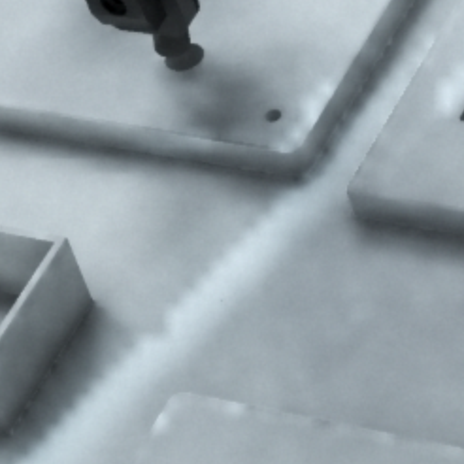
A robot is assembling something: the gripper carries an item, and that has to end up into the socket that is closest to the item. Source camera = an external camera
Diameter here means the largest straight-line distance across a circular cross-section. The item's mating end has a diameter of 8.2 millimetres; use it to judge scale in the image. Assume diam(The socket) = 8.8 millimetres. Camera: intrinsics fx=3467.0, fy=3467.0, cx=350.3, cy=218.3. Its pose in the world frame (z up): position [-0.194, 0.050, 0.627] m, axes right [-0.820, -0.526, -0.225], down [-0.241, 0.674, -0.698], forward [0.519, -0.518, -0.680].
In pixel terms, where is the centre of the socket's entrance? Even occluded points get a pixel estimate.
(184,56)

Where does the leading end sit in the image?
(172,45)

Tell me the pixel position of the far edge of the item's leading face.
(168,32)

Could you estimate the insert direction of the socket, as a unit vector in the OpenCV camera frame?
[0.23, 0.70, 0.68]

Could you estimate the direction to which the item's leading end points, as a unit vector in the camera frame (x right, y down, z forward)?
[0.07, 0.66, 0.75]

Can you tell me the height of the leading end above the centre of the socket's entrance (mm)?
3.3 mm

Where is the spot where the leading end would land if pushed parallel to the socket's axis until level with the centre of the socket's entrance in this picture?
(176,56)

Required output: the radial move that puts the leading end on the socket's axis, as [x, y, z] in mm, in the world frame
[-1.9, -0.5, 0.0]

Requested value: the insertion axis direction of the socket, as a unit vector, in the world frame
[0.00, 0.00, -1.00]

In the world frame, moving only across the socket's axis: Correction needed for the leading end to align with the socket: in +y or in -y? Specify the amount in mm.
-y, 0.5 mm

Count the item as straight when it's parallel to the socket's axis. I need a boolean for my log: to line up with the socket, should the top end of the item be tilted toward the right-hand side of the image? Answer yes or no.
no

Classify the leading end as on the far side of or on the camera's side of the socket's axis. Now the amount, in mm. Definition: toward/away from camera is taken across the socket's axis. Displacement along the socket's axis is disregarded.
far side, 1.1 mm

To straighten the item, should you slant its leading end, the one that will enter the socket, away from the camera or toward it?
toward

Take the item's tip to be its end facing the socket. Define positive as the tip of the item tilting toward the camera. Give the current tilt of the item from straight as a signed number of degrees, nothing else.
-6

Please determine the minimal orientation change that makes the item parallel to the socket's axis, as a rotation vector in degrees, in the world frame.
[-1, 10, 0]
